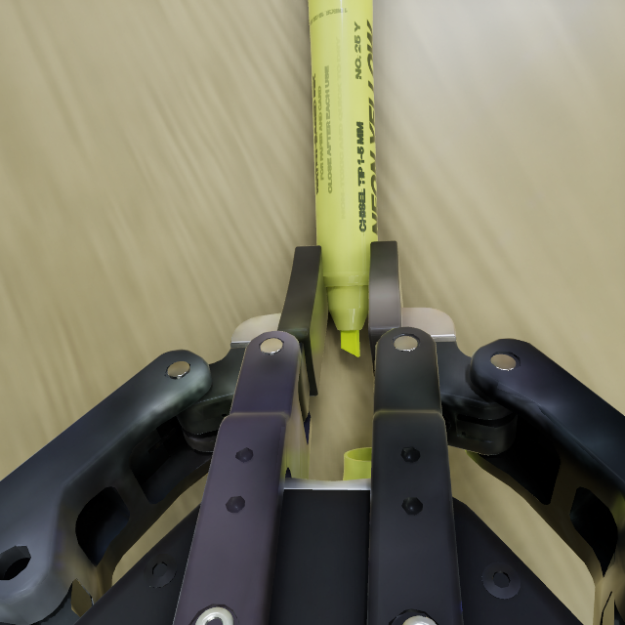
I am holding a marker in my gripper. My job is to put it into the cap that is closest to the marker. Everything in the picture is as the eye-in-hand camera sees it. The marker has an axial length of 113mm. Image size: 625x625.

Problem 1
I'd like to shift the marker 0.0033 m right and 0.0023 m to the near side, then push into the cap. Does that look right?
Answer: Yes. It's already straight, so go ahead.
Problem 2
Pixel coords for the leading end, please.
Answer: [353, 356]
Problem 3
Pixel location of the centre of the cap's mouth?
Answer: [370, 454]
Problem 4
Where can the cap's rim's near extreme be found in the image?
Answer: [371, 460]
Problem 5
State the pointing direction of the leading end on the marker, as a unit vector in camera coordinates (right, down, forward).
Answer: [0.03, 1.00, 0.02]
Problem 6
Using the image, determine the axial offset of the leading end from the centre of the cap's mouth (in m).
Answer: 0.0267
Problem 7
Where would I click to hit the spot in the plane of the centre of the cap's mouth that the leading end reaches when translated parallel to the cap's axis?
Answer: [358, 452]
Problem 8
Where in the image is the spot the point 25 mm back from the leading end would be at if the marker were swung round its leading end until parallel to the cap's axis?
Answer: [349, 266]
